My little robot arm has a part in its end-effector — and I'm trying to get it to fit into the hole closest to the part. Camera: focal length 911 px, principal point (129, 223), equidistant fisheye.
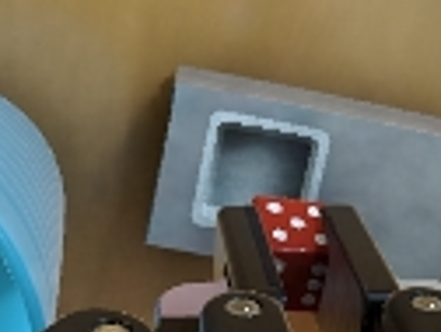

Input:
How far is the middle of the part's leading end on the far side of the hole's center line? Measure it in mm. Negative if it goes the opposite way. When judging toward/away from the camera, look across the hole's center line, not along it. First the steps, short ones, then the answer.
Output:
Leading end at (282, 227), hole at (260, 178)
Gap along the axis ≈ 17.8 mm
Pushed straight in, it lands at (276, 200)
Its miss has a component of 24.7 px further from the camera
Scale that way ≈ 4.58 px/mm
Offset = 24.7 / 4.58 = 5.4 mm
Answer: 5.4
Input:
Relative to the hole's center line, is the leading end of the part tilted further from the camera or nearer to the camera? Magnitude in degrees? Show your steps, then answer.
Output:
If it were straight, the part would be seen about 20° from end-on
It's seen about 41° from end-on
Its rear end leans 41 - 20 = 21° further from the camera, so its leading end points nearer to the camera
Answer: Nearer, 21°
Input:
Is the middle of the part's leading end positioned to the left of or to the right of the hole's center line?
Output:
Right
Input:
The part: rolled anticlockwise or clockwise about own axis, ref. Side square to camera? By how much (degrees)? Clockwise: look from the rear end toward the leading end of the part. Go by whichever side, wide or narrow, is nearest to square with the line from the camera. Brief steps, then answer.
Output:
Across its leading end, its midline runs from (243, 224) to (321, 231)
Square to the camera, that would run from (243, 235) to (322, 220)
So it's rolled about 22° clockwise
Answer: Clockwise, 22°
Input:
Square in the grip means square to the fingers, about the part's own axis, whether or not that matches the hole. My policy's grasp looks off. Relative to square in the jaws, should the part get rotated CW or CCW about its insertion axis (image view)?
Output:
CCW
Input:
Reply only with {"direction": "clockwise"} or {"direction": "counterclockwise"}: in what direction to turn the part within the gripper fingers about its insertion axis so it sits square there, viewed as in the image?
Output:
{"direction": "counterclockwise"}
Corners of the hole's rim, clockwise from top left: (219, 119), (321, 139), (298, 235), (200, 216)
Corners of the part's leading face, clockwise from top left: (252, 192), (331, 200), (311, 261), (235, 253)
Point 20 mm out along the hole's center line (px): (265, 207)
